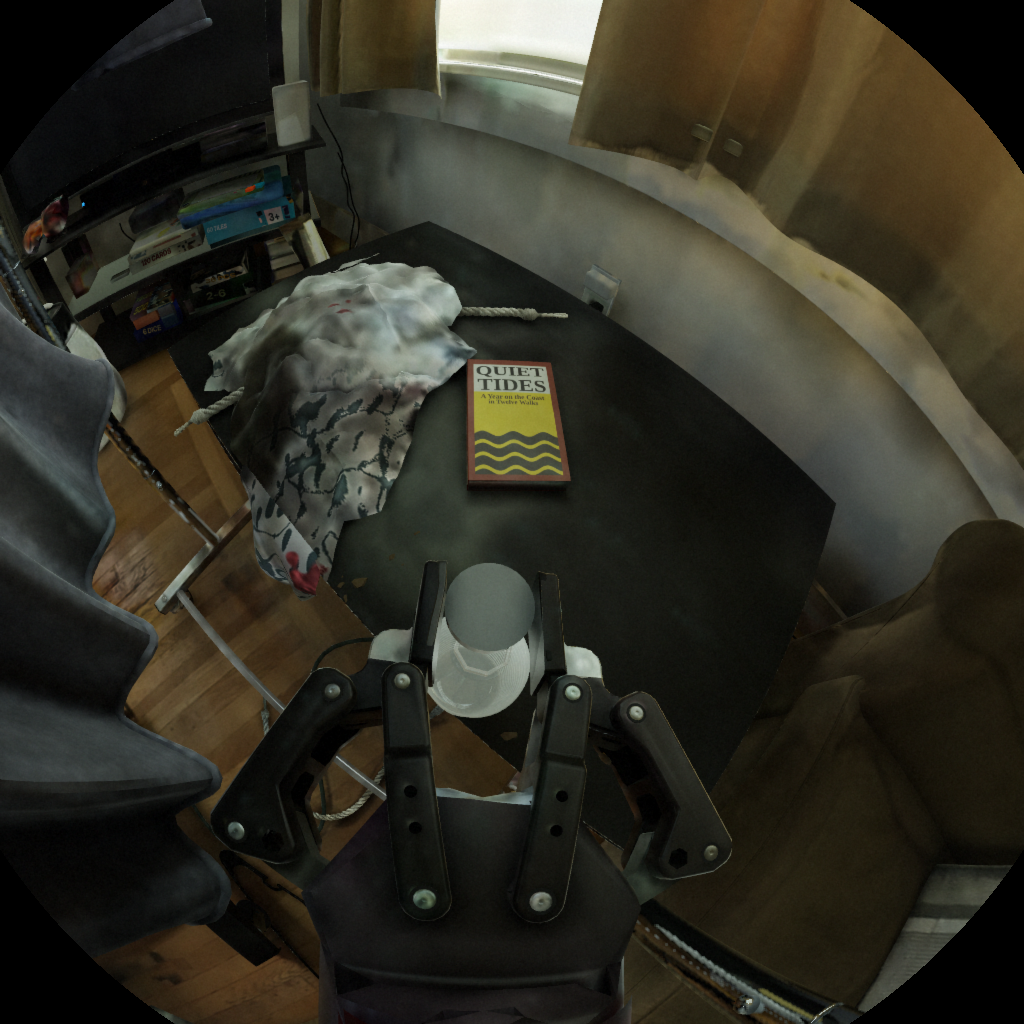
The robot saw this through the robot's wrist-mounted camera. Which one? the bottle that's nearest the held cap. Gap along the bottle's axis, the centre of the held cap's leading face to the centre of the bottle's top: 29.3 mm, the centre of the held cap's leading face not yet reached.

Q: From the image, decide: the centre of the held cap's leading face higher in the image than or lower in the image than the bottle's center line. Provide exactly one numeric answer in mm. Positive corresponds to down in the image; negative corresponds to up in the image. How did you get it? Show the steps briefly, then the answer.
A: Bottom at [487, 612], bottle at [483, 645]
Gap along the axis ≈ 29.3 mm
Pushed straight on, it lands at [480, 629]
Its miss has a component of 16.5 px up in the image
Scale that way ≈ 2.34 px/mm
Offset = 16.5 / 2.34 = 7.1 mm
=> -7.1
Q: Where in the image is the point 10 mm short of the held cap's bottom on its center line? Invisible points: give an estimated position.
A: [489, 607]
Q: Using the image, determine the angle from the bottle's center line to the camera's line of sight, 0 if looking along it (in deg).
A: 11
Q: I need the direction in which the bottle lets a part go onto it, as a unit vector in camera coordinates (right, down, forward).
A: [-0.15, 0.46, 0.88]
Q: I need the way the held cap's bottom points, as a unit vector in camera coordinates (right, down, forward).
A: [-0.14, 0.40, 0.91]
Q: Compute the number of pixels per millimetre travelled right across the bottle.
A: 2.4
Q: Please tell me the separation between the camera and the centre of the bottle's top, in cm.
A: 17.7 cm
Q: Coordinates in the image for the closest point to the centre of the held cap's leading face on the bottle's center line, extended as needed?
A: [490, 632]
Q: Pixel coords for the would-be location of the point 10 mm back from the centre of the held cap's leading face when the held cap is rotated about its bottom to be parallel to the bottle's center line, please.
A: [489, 605]
